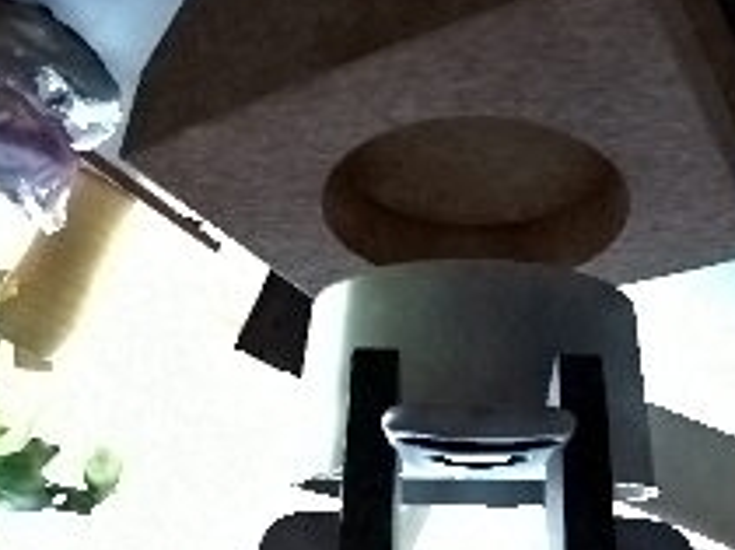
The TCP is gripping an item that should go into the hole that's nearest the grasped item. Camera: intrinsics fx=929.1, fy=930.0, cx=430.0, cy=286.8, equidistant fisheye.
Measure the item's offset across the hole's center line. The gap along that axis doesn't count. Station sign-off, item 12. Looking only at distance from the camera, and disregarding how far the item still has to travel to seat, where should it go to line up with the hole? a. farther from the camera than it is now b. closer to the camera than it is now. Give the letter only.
a

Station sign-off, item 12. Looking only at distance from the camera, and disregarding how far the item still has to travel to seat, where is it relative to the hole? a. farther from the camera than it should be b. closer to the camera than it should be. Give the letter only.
b

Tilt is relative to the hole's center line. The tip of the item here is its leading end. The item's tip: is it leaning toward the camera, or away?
toward

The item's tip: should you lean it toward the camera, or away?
away

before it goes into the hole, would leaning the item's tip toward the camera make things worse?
yes
